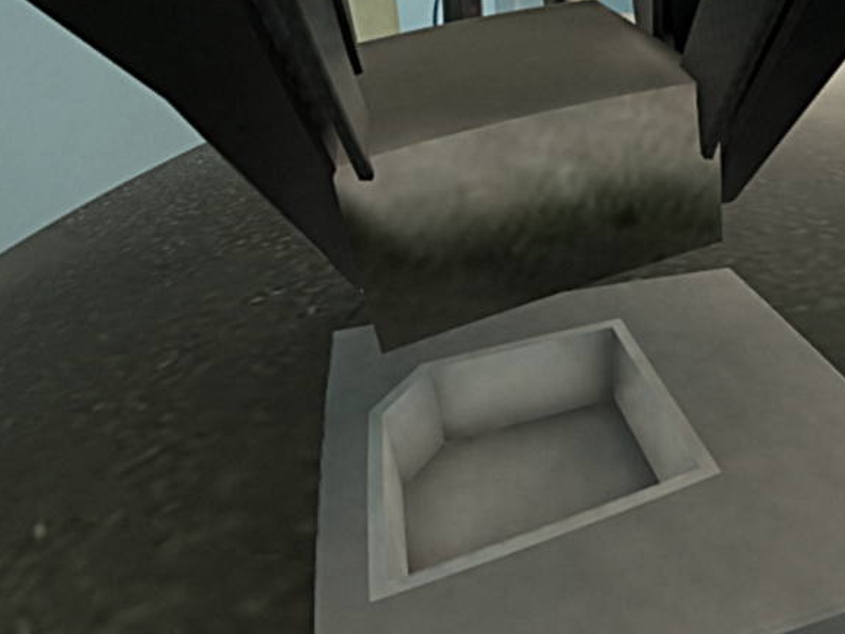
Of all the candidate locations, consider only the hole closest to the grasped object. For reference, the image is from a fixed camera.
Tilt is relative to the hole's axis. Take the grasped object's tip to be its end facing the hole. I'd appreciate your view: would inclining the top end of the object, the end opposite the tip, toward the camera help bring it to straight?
No
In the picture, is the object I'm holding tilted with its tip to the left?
No
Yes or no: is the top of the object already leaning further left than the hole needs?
yes
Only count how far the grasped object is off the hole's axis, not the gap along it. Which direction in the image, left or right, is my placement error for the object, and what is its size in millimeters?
Right, 3.3 mm
